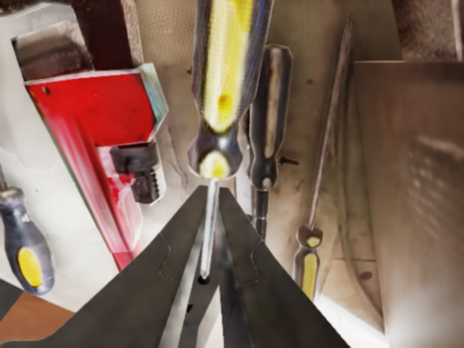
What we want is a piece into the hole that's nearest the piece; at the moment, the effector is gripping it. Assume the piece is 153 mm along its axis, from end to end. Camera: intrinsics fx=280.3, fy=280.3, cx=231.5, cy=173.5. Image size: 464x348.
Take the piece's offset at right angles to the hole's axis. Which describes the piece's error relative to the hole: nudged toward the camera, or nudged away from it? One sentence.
It's nudged toward the camera.
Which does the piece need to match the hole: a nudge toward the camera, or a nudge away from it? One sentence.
It needs a nudge away from the camera.
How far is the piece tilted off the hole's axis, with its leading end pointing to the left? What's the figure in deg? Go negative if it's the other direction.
0.5
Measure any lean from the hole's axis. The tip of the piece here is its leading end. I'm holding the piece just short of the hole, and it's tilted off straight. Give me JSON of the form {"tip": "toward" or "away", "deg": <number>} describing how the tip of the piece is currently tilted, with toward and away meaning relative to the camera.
{"tip": "away", "deg": 4.6}
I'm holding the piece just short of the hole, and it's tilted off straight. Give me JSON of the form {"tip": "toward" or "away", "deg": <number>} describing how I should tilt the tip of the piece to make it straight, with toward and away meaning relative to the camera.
{"tip": "toward", "deg": 4.6}
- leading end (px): (204, 277)
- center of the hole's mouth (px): (203, 280)
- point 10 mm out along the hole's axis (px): (205, 266)
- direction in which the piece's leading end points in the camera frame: [-0.14, 0.83, 0.54]
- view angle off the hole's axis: 40.5°
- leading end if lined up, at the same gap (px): (204, 270)
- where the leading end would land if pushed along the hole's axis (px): (202, 287)
